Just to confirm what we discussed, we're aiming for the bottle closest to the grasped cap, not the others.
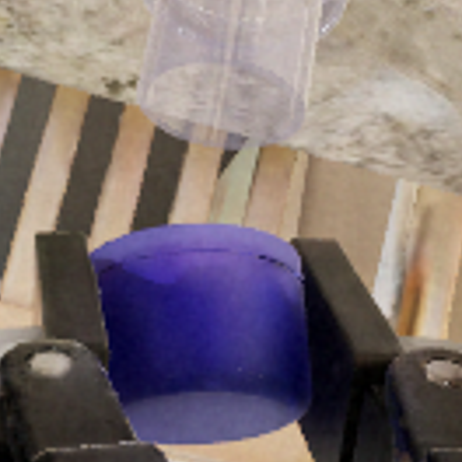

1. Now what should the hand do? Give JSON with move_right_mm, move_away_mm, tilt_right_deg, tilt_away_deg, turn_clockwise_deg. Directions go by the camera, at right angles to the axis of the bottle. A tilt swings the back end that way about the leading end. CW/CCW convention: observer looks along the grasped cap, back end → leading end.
{"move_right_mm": 0.2, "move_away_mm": -2.0, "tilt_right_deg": -13, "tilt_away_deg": 1, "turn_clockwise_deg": 0}
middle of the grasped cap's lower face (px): (187, 270)
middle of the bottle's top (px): (219, 105)
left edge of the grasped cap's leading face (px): (77, 272)
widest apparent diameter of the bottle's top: 171 px
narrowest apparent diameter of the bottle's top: 90 px
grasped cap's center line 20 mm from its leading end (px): (196, 406)
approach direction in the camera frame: [0.23, -0.89, 0.39]
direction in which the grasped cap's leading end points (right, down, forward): [0.00, -0.90, 0.43]
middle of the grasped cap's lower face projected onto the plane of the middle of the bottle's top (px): (216, 112)
